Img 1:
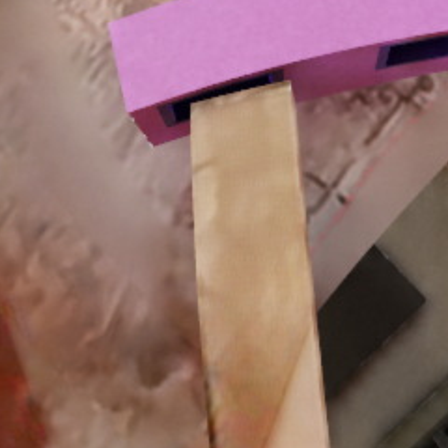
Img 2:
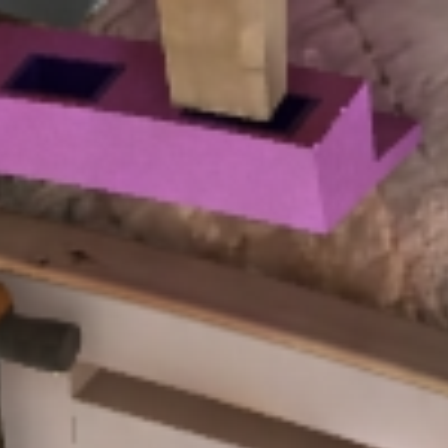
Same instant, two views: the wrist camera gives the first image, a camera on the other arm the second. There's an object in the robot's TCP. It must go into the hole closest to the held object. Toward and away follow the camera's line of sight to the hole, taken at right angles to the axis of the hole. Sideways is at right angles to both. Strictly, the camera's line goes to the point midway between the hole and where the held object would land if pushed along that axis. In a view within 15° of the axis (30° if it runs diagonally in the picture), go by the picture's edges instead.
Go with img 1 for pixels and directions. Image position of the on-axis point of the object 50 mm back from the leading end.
(253, 231)
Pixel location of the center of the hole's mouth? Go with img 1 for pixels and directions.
(222, 98)
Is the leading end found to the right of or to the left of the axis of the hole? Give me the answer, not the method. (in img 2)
Left
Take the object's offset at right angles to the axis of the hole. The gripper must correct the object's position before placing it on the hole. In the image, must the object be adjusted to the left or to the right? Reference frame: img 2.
To the right
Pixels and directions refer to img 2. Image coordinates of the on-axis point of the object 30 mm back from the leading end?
(223, 39)
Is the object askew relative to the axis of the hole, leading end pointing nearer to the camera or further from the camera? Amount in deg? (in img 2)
Further, 12°
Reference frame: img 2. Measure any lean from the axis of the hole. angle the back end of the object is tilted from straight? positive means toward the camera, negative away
+12°
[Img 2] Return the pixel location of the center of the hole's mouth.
(249, 106)
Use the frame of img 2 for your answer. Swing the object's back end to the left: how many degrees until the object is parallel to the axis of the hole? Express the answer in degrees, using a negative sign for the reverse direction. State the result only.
2
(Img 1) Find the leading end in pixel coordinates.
(243, 99)
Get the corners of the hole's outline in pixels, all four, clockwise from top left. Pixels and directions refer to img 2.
(215, 82), (310, 100), (285, 132), (190, 114)
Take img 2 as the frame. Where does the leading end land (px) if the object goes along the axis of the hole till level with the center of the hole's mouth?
(231, 105)
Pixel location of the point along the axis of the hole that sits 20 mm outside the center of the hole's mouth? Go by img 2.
(242, 59)
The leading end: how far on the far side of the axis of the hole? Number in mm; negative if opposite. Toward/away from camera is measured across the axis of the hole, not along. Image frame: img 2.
3.5
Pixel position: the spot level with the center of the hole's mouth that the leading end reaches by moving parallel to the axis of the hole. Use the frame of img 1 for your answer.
(240, 91)
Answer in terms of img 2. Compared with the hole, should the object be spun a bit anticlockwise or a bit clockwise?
clockwise
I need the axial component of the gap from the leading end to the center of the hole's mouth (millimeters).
3.2 mm
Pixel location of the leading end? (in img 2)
(229, 98)
